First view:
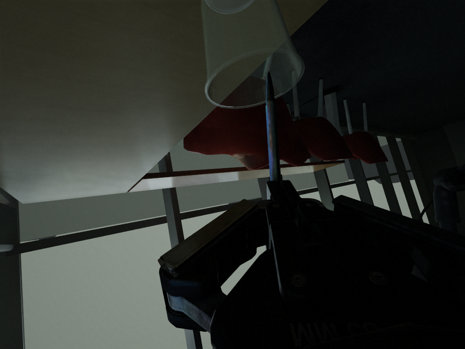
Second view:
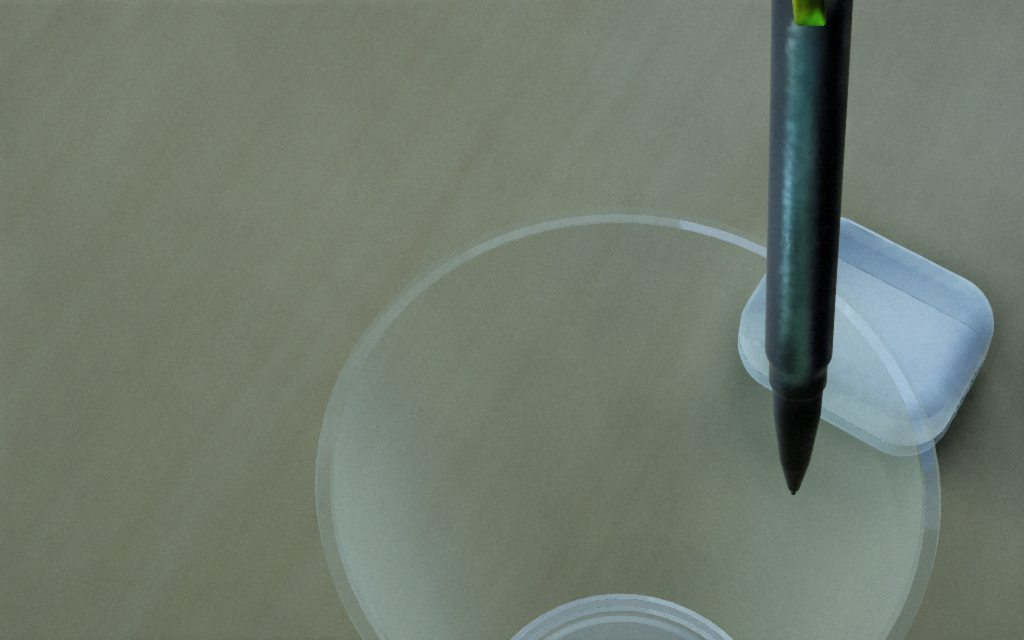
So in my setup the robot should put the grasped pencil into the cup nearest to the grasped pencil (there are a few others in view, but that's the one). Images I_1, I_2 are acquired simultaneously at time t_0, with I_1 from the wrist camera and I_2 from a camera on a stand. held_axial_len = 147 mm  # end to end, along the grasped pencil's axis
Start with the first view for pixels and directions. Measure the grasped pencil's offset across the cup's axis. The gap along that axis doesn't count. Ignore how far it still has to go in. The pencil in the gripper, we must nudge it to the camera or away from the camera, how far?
Away from the camera, 19.5 mm.

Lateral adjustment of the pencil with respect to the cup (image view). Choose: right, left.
Left

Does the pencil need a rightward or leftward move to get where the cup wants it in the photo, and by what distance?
Leftward, 15.5 mm

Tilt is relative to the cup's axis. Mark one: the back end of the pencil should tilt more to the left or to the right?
right
